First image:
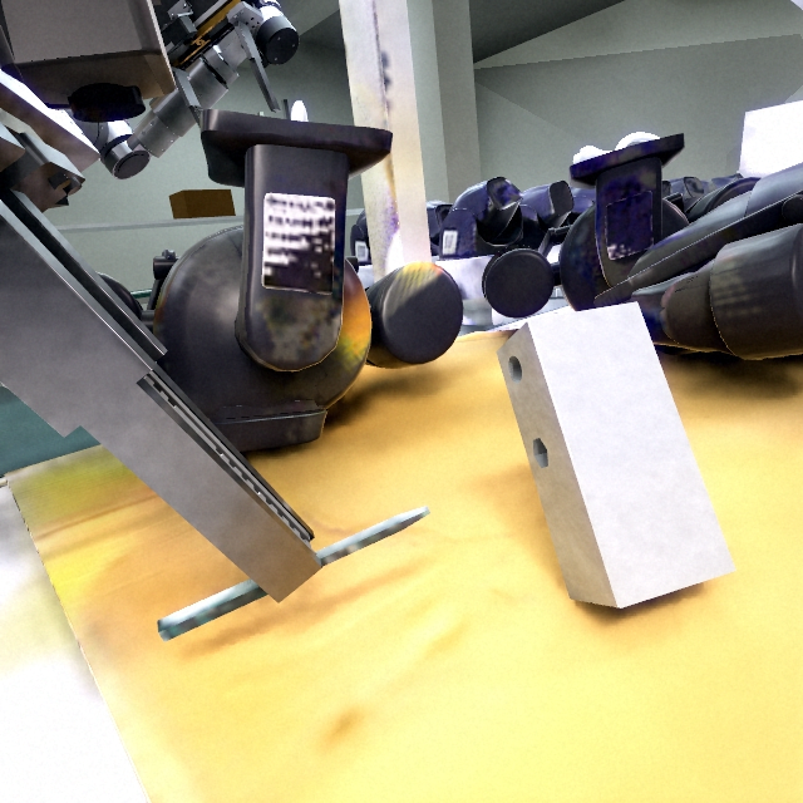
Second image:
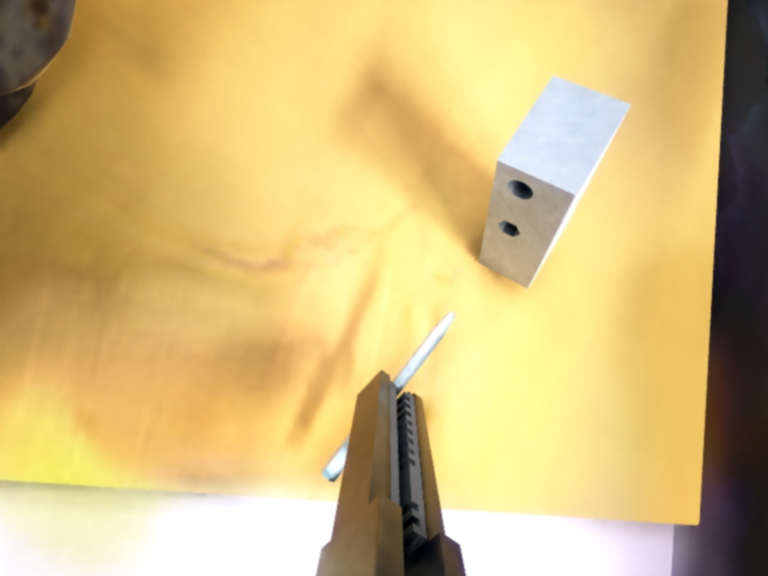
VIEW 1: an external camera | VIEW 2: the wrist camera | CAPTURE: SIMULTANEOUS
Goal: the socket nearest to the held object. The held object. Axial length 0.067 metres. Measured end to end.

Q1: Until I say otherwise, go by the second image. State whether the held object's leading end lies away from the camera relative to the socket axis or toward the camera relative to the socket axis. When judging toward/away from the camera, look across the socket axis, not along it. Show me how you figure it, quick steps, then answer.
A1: The second image: leading end at [452, 313], socket at [508, 228]
The first image: leading end at [428, 509], socket at [540, 453]
Let g be the gap along the axis, d the offset away from the second image's camera, and s the offset to the right in the second image
s ≈ -0.8 mm
In the second image it looks 32.3 mm out along the axis: 0.89 g + 0.46 d = 32.3
In the first image it looks 7.3 mm across the axis (down is positive): 1.0 d + 0.07 s = 7.3
Solving: g = 32.5 mm, d = 7.4 mm
Answer: Away
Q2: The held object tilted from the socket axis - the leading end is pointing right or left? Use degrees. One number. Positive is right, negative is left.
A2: +5
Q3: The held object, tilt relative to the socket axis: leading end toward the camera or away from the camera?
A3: Toward
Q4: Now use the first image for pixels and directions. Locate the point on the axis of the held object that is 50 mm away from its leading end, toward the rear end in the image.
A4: [235, 598]
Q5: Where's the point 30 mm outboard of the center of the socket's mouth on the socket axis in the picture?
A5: [433, 478]
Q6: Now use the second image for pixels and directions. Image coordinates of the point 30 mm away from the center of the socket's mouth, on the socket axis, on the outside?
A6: [462, 302]
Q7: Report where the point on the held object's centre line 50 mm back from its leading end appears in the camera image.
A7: [359, 434]
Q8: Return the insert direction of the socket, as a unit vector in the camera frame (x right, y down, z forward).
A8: [0.55, -0.80, 0.22]
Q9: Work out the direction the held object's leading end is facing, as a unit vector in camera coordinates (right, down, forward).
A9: [0.61, -0.79, 0.02]
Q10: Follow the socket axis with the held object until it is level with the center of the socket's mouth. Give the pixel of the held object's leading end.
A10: [501, 236]
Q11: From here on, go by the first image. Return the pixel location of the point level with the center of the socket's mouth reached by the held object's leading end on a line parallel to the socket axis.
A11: [545, 480]
